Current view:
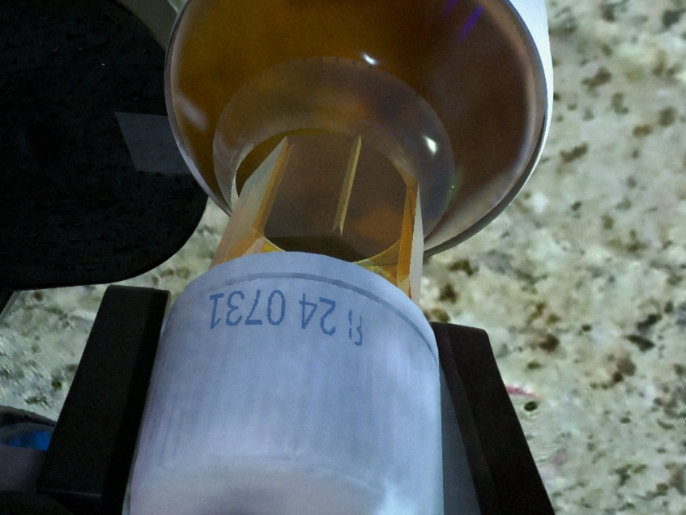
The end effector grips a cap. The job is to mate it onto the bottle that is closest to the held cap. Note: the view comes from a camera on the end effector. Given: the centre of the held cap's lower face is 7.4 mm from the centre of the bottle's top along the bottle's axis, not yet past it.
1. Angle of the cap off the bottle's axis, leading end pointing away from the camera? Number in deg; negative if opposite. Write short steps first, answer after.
Leading end at [299, 354]
10 mm back along its center line: [289, 427]
If it were straight, that would be at [283, 418]
The difference has a component of 7.5 px farther from the camera
At about 7.01 px/mm, that's 7.5 / 7.01 = 1.1 mm
Its back end leans asin(1.1 / 10) = 6° that way, so its leading end points closer to the camera
Final answer: -6
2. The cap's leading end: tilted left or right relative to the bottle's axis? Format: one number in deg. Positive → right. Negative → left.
-5
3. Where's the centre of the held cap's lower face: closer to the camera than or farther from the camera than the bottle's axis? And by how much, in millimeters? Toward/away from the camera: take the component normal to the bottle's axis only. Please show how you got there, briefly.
Leading end at [299, 354], bottle at [309, 312]
Gap along the axis ≈ 7.4 mm
Pushed straight on, it lands at [309, 313]
Its miss has a component of 0.8 px farther from the camera
Scale that way ≈ 6.64 px/mm
Offset = 0.8 / 6.64 = 0.1 mm
Final answer: farther, 0.1 mm
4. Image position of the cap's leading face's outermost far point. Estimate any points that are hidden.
[277, 437]
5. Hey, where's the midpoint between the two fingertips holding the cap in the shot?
[284, 371]
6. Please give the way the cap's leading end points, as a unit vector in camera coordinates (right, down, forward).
[0.11, -0.62, 0.78]
